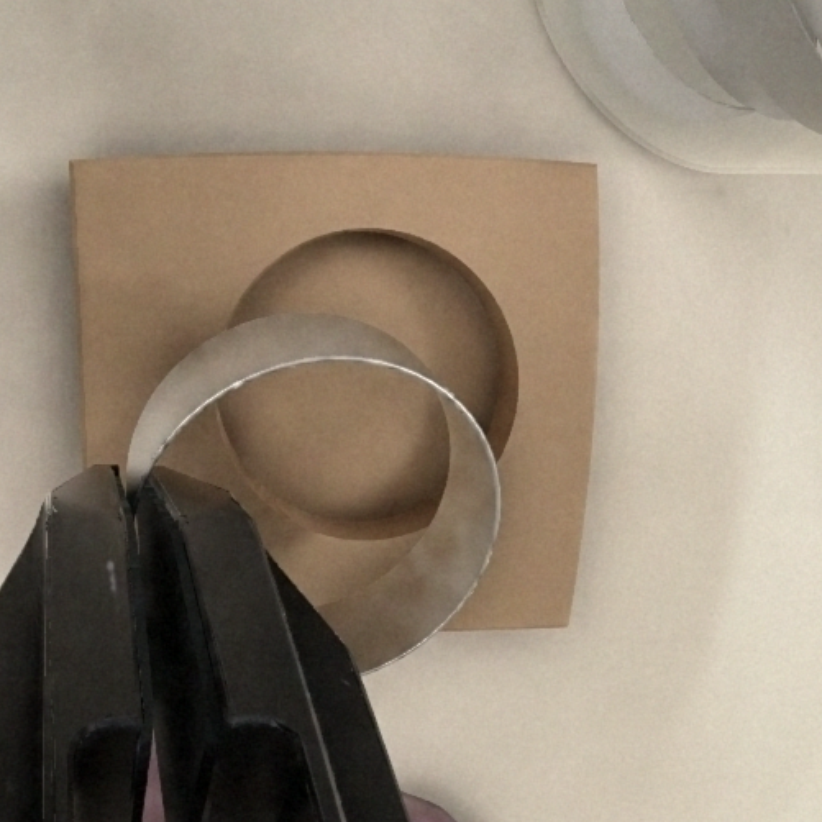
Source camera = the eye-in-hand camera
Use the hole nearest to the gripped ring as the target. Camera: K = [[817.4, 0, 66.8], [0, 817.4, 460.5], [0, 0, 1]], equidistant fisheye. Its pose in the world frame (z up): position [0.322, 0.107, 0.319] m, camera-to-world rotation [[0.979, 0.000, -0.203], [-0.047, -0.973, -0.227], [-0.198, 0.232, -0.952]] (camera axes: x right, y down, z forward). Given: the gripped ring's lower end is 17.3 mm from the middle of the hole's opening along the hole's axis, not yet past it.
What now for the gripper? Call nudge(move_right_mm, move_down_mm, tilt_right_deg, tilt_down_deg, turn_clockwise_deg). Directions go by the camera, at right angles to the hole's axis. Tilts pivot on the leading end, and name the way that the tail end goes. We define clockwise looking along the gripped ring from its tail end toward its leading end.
nudge(12.8, -10.4, -7, -13, 0)
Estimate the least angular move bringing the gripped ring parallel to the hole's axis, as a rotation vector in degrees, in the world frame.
[-13, -7, 0]
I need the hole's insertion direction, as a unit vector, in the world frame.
[0.00, 0.00, -1.00]
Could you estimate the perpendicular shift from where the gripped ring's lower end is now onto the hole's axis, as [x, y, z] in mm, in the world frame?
[13.2, 9.8, 0.0]
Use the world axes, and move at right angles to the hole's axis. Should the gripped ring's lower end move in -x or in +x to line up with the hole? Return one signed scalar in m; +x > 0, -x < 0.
0.013
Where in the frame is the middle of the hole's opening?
[370, 388]
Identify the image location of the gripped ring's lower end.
[295, 476]
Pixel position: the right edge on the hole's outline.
[518, 397]
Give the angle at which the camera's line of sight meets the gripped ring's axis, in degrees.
30
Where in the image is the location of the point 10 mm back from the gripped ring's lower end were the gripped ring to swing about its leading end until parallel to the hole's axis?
[301, 496]
